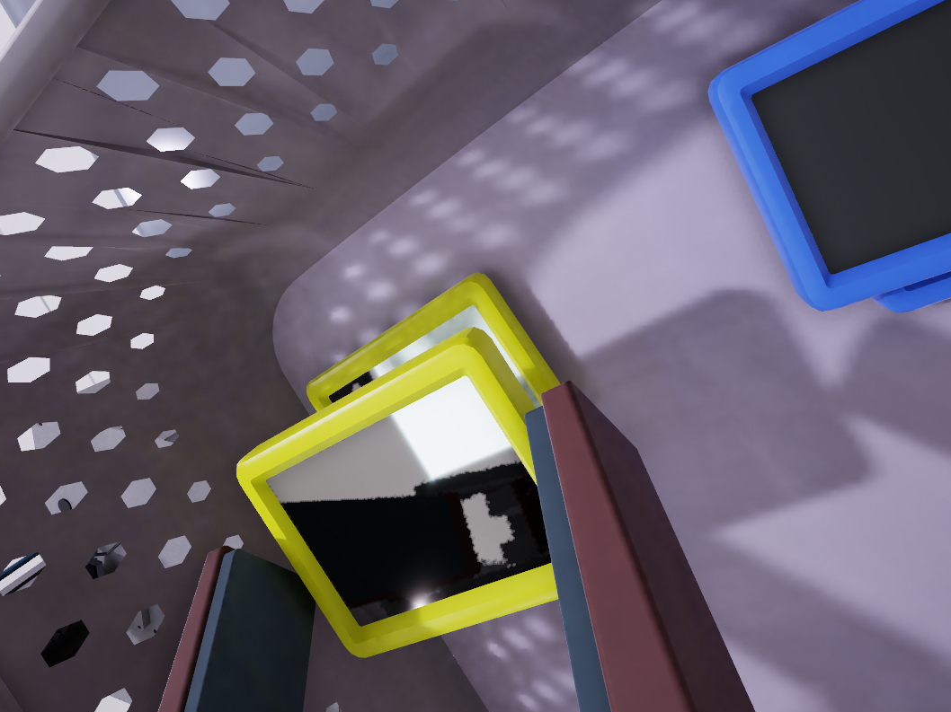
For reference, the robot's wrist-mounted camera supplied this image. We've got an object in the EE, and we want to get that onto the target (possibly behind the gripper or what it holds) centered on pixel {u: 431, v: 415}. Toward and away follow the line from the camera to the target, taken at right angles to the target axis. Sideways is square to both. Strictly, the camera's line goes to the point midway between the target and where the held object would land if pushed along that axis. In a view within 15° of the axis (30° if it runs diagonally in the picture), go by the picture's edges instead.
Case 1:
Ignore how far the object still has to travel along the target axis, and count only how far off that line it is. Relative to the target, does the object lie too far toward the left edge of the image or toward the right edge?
It lies too far toward the right edge.
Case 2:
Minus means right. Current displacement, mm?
-6.3 mm
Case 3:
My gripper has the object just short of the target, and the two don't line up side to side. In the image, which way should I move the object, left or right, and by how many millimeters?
Left, 6.3 mm
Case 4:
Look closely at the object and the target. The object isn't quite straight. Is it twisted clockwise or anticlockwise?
clockwise
